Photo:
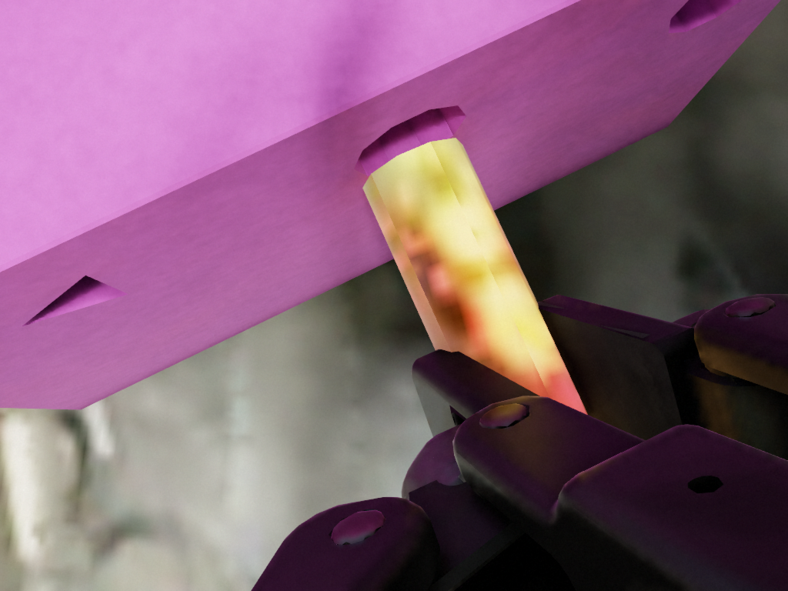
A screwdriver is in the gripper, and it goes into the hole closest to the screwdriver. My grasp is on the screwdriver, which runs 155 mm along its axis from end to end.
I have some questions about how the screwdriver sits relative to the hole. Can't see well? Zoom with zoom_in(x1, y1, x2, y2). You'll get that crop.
zoom_in(160, 0, 580, 420)
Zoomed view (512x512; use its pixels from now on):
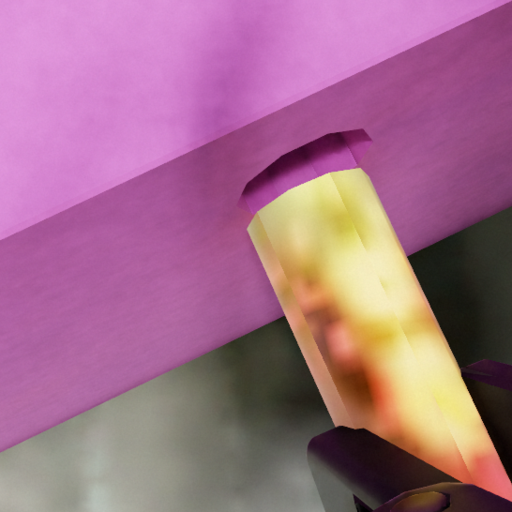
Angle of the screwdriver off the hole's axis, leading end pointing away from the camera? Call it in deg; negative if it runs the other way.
-2
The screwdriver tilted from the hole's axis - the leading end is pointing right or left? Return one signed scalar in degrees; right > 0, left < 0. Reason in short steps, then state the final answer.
Leading end at (307, 200)
30 mm back along its center line: (400, 404)
If it were straight, that would be at (409, 399)
The difference has a component of 10.6 px left
At about 7.7 px/mm, that's 10.6 / 7.7 = 1.4 mm
Its rear end leans asin(1.4 / 30) = 3° that way, so its leading end points right
Answer: 3
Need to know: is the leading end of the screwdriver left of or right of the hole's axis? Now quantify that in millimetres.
1.4 mm left
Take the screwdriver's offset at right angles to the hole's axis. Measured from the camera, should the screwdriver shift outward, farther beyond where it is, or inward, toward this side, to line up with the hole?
Inward
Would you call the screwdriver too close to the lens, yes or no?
No
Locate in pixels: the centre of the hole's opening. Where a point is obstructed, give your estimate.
(305, 173)
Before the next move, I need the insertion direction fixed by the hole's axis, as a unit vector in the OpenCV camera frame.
[-0.44, -0.89, 0.15]
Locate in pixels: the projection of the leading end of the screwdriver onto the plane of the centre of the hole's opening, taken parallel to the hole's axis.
(300, 187)
